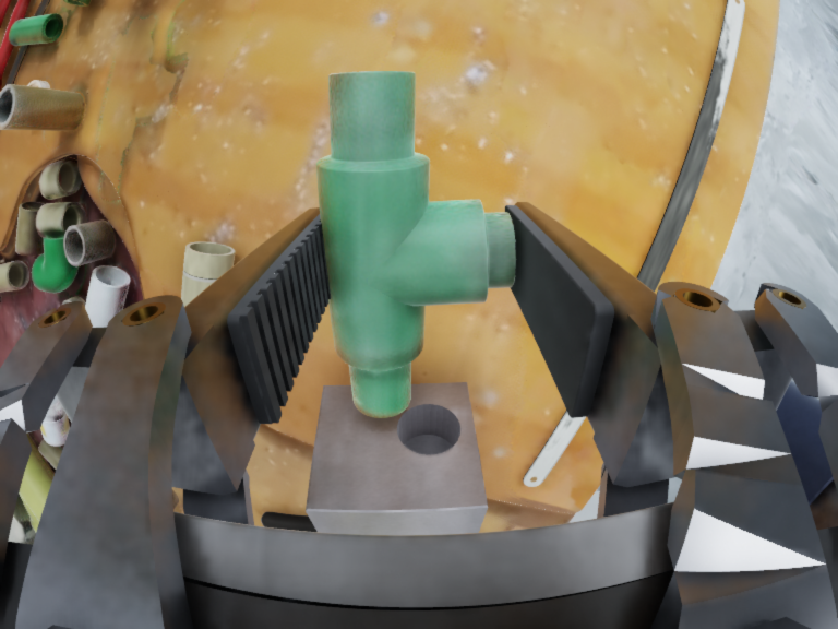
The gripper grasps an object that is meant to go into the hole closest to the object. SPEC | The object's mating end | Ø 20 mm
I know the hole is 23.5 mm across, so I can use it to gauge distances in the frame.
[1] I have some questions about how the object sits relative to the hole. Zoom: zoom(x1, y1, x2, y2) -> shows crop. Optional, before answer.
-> zoom(240, 160, 610, 530)
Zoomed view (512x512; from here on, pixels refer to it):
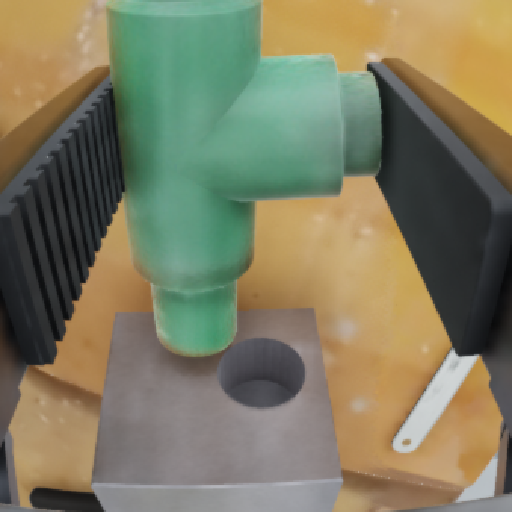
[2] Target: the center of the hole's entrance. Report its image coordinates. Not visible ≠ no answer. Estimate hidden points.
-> (261, 371)
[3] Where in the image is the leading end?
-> (196, 328)
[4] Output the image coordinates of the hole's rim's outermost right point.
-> (305, 369)
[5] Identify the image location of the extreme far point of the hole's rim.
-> (258, 337)
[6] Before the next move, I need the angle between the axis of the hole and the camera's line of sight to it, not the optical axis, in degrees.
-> 36°
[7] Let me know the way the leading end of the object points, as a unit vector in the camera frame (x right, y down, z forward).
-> [-0.01, 0.83, 0.56]
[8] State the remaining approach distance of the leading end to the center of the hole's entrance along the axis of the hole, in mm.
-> 16 mm
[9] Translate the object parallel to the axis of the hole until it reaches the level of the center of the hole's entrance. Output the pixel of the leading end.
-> (200, 367)
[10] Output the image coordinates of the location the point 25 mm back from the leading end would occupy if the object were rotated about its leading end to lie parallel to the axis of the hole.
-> (189, 253)
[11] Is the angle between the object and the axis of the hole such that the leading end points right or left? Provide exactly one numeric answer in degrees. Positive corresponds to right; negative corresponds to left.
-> -1
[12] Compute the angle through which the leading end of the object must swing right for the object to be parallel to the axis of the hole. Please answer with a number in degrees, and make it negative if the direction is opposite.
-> 1
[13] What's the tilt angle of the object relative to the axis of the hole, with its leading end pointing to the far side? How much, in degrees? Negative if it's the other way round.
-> -4
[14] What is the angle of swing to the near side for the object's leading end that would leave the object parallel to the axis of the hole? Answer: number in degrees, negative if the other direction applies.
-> -4
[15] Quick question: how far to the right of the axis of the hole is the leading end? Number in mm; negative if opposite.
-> -16
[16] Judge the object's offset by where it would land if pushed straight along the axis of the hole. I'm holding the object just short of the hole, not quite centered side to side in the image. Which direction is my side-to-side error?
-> Leftward.
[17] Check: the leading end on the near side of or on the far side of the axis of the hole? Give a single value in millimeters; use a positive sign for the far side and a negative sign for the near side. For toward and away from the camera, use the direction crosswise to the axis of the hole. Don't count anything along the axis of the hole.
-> 2
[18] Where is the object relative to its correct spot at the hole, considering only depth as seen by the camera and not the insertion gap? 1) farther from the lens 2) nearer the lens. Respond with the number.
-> 1
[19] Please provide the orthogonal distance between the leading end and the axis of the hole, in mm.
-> 16 mm
